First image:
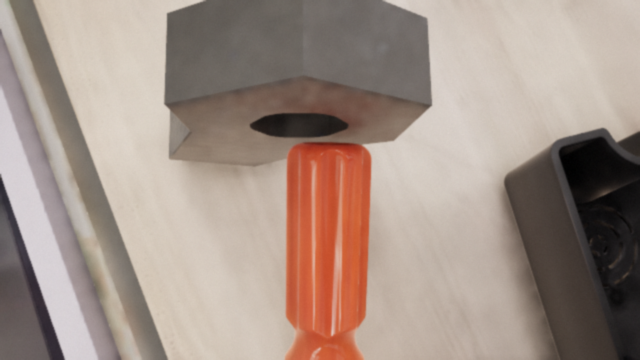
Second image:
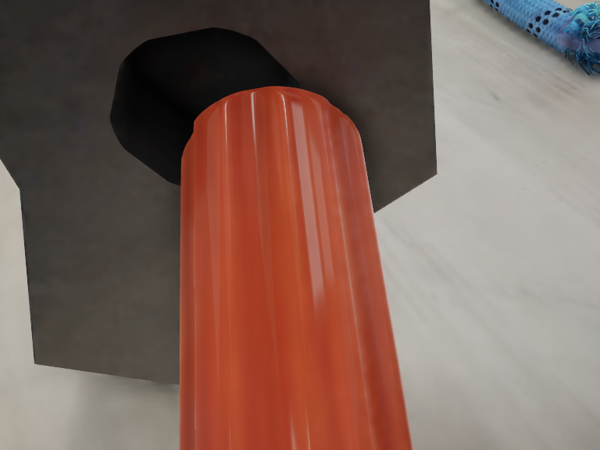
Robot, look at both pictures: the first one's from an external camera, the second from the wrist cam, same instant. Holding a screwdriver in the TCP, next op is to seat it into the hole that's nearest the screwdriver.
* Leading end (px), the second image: (270, 133)
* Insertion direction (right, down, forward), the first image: [-0.02, -0.99, 0.13]
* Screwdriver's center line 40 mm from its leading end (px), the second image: (288, 363)
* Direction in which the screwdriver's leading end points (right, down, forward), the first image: [0.02, -0.99, -0.14]
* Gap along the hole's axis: 5.4 mm
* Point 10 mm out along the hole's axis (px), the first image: (299, 155)
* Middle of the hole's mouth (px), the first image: (299, 126)
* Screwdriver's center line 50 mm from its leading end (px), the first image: (326, 281)
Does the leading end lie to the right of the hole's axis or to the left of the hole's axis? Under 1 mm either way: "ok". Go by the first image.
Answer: Right
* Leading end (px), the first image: (329, 143)
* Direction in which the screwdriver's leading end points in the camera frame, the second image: [-0.09, -0.86, 0.51]
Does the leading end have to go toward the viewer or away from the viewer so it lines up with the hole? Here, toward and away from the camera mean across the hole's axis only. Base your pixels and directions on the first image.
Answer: Toward
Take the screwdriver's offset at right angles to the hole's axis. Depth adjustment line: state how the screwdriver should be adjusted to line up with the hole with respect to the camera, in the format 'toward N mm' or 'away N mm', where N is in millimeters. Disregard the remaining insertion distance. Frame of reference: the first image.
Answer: toward 2.5 mm
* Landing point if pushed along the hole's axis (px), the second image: (269, 114)
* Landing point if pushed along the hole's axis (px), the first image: (329, 128)
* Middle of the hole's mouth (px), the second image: (208, 116)
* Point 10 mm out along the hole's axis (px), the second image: (206, 152)
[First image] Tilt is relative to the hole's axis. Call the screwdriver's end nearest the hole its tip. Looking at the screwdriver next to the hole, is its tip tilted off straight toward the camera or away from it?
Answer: Its tip is tilted off toward the camera.
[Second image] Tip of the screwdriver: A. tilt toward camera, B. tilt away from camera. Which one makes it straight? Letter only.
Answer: B
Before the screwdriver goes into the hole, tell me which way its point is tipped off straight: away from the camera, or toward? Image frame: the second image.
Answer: Toward
